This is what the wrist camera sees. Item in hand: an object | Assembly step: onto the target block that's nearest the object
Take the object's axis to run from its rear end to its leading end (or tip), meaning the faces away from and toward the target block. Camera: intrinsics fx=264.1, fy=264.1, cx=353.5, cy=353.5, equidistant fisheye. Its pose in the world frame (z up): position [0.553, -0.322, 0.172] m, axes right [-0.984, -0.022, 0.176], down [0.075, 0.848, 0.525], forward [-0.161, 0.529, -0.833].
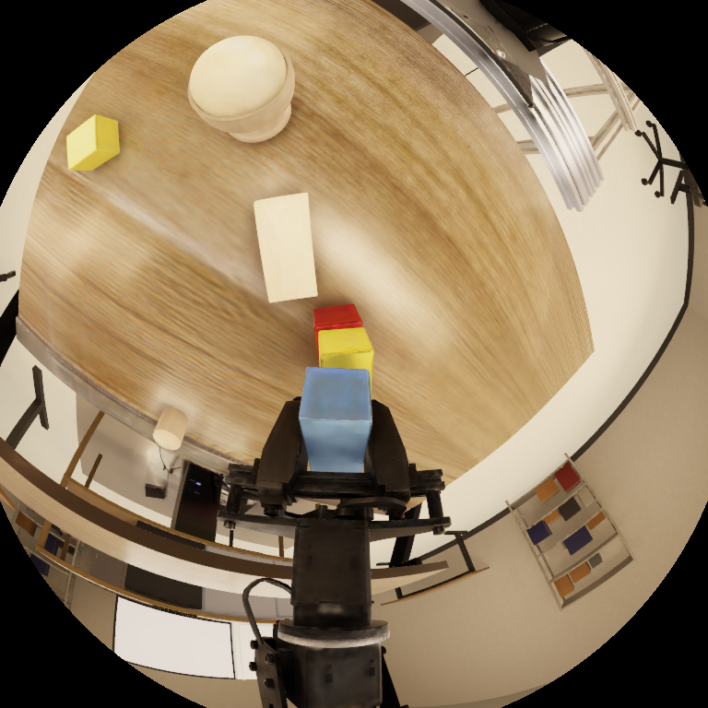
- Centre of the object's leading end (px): (337, 404)
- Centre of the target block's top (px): (347, 396)
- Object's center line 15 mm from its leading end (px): (336, 427)
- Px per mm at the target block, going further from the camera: 1.3
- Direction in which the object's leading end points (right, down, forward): [0.00, -0.68, 0.73]
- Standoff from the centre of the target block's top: 8.9 mm
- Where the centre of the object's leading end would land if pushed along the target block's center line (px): (335, 394)
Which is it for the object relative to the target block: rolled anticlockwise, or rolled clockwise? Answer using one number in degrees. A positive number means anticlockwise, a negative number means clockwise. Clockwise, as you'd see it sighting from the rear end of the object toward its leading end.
-1
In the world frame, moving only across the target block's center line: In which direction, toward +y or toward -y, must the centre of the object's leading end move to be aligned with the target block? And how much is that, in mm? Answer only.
+y, 2.1 mm
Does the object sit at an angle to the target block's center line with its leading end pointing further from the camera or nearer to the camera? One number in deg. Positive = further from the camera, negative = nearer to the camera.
-10
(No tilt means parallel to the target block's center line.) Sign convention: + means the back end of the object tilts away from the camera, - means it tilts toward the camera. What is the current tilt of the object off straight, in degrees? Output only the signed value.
+10
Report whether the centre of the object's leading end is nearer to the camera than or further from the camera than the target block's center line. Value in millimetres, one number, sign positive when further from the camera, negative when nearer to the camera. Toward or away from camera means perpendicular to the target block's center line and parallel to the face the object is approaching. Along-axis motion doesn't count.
-3.2
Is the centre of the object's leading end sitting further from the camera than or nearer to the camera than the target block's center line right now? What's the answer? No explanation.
Nearer
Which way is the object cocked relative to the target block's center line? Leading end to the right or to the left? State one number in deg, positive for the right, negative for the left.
11
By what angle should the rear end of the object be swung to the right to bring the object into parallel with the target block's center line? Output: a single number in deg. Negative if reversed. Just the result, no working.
11
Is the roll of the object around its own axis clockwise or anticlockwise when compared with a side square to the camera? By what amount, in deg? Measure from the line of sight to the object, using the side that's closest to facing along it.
Anticlockwise, 1°
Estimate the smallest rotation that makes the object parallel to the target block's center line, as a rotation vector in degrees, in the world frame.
[11, -10, 0]
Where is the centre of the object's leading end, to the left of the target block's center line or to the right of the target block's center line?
Left
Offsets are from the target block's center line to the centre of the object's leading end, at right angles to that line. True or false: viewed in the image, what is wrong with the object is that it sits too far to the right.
False
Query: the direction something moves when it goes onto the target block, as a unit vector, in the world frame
[0.00, 0.00, -1.00]
